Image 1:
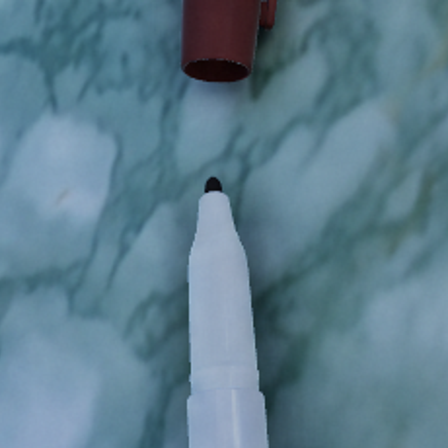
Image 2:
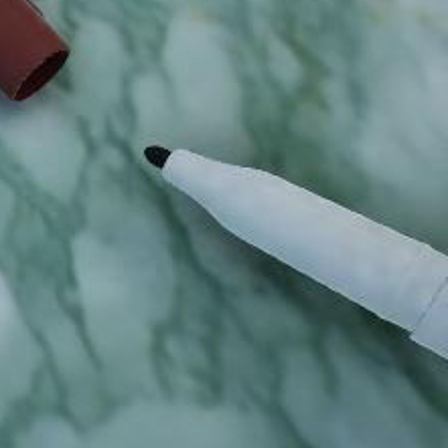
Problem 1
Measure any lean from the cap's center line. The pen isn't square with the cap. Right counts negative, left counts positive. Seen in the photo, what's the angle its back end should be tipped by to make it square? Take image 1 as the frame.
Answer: 7°
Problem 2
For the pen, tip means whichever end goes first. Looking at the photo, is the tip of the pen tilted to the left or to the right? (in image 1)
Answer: To the left.
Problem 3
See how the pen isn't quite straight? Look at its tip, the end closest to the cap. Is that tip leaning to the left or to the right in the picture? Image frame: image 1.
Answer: Left
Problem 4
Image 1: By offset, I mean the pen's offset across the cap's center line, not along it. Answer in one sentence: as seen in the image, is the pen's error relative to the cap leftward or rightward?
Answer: Its error is rightward.
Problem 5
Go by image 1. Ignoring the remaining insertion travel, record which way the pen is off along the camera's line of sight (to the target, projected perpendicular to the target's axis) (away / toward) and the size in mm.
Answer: Toward, 2.8 mm
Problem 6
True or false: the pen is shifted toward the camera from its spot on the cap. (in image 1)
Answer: True
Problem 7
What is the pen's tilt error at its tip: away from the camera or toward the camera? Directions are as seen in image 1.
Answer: The tip is off by 18° away from the camera.
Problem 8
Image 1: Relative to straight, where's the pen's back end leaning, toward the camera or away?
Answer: It's leaning toward the camera.
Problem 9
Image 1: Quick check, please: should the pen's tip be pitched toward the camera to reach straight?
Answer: Yes
